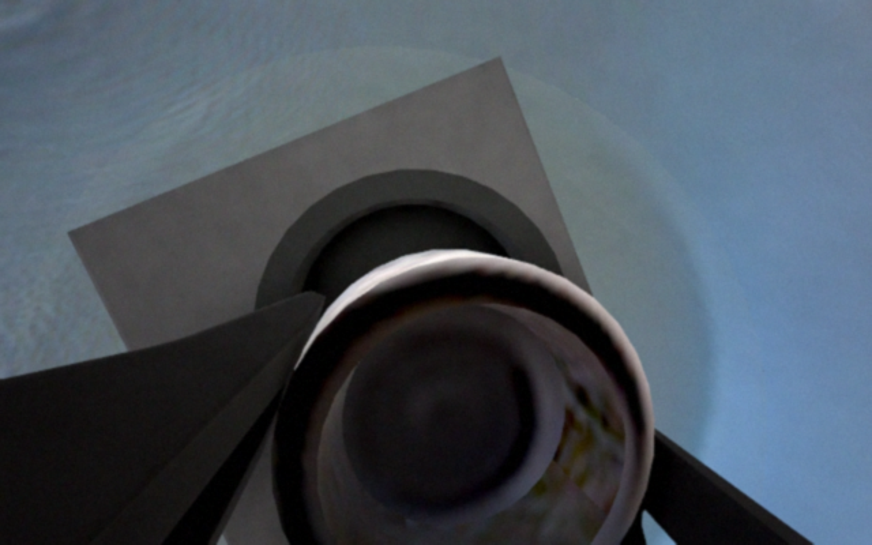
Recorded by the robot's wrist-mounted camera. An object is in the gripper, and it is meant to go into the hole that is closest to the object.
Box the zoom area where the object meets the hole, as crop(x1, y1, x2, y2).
crop(250, 5, 790, 545)
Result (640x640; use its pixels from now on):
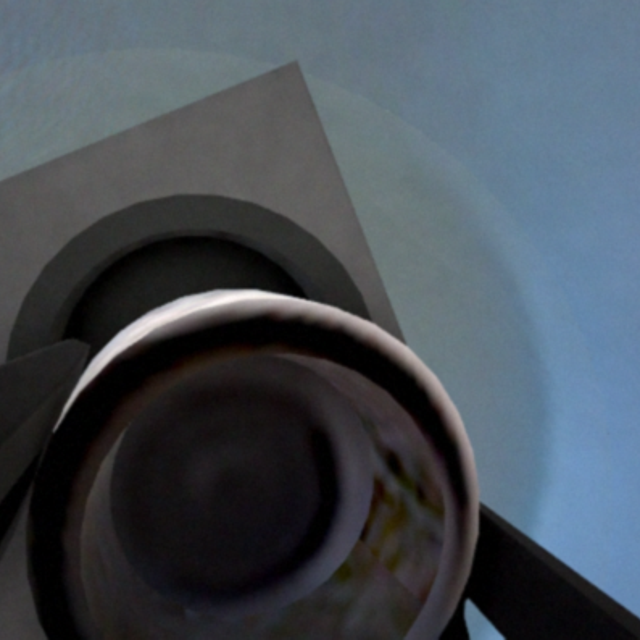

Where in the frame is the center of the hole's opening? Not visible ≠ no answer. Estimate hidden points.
(198, 385)

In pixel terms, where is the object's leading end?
(237, 467)

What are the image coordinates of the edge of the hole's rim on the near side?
(160, 232)

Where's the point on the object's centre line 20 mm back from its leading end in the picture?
(268, 531)

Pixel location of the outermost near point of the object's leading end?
(194, 293)

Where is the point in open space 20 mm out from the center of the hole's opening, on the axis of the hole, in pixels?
(203, 415)

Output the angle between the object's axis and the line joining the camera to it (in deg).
23°

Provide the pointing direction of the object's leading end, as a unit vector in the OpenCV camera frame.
[-0.15, -0.06, 0.99]

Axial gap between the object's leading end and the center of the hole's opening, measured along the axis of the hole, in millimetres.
Hard to tell from nearly end-on: about 5 to 16 mm. A side view would help.

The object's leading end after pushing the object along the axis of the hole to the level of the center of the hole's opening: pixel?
(228, 438)

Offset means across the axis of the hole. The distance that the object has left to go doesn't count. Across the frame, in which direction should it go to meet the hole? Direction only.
left

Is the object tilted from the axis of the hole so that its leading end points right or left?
left

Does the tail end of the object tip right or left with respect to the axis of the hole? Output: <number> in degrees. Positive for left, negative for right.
-4

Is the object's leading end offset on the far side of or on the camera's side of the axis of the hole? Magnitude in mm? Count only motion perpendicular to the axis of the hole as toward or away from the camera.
far side, 11.0 mm
